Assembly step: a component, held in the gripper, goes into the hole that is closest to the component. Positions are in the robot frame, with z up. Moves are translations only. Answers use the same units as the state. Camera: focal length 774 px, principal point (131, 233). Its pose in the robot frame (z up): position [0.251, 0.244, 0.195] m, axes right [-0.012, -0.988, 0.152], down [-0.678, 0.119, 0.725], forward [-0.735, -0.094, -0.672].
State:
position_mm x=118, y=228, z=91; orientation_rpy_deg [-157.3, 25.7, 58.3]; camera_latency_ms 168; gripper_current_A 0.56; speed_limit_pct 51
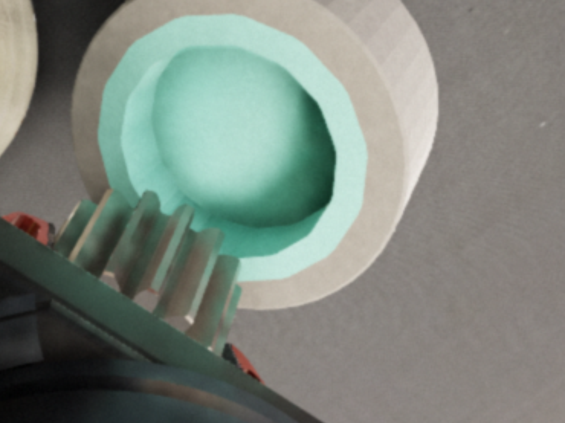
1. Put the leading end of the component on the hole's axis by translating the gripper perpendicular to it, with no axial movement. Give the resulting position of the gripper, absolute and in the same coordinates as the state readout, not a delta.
x=143, y=217, z=91

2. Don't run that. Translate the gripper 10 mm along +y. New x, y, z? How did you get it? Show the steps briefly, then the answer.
Now at x=118, y=228, z=91
Move by x=0, y=10, z=0
x: 118 + 0 = 118
y: 228 + 10 = 238
z: 91 + 0 = 91
Answer: x=118, y=238, z=91
